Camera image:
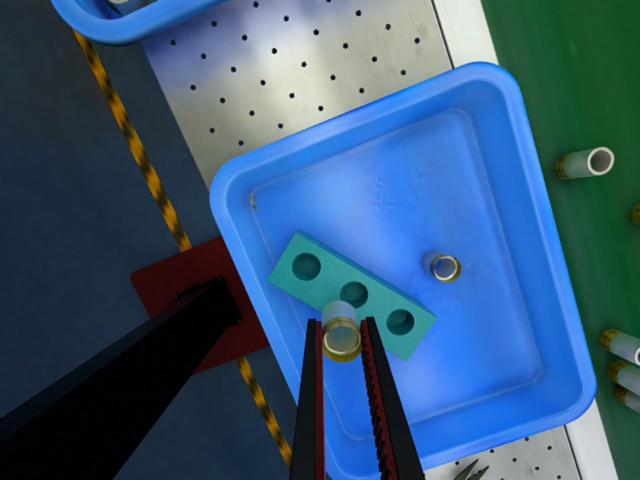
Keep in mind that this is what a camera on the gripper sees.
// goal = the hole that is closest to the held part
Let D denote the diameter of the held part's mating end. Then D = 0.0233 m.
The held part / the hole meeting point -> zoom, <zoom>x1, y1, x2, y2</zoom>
<zoom>280, 260, 410, 390</zoom>
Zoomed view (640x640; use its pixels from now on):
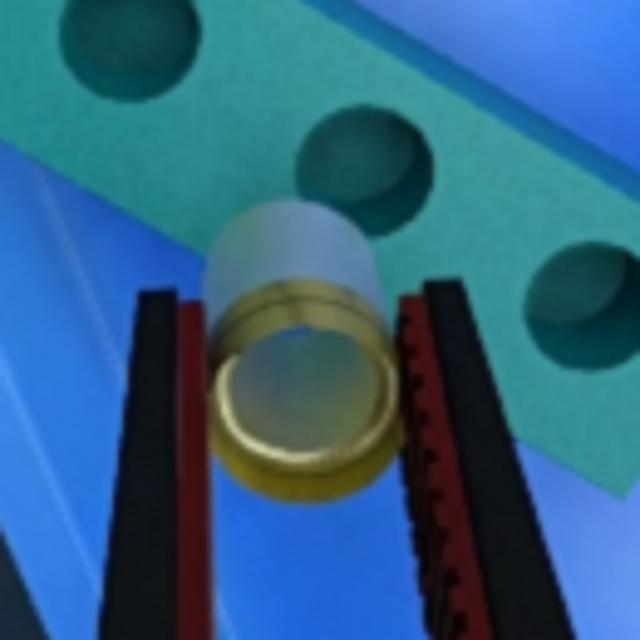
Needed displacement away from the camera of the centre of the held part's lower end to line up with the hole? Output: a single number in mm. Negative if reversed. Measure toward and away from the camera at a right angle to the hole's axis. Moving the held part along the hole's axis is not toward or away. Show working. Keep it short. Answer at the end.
Leading end at (289, 275), hole at (364, 172)
Gap along the axis ≈ 42.7 mm
Pushed straight in, it lands at (271, 166)
Its miss has a component of 29.8 px towards the camera
Scale that way ≈ 5.64 px/mm
Offset = 29.8 / 5.64 = 5.3 mm
Answer: 5.3
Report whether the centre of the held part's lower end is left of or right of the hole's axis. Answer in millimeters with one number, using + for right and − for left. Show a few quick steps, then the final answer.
Leading end at (289, 275), hole at (364, 172)
Gap along the axis ≈ 42.7 mm
Pushed straight in, it lands at (271, 166)
Its miss has a component of 88.7 px left
Scale that way ≈ 5.87 px/mm
Offset = 88.7 / 5.87 = 15.1 mm
Answer: -15.1
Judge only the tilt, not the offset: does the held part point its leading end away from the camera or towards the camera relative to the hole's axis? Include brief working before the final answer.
Leading end at (289, 275)
30 mm back along its center line: (307, 417)
If it were straight, that would be at (309, 391)
The difference has a component of 25.8 px away from the camera
At about 8.34 px/mm, that's 25.8 / 8.34 = 3.1 mm
Its rear end leans asin(3.1 / 30) = 6° that way, so its leading end points towards the camera
Answer: towards
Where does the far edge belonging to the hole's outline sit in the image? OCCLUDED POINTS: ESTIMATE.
(382, 236)
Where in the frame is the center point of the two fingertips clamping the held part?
(301, 369)
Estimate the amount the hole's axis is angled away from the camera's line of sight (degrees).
21
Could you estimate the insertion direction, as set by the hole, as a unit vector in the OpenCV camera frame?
[0.00, -0.13, 0.99]
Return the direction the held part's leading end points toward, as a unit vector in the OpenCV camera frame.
[0.01, -0.24, 0.97]
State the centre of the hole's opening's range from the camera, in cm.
21.8 cm
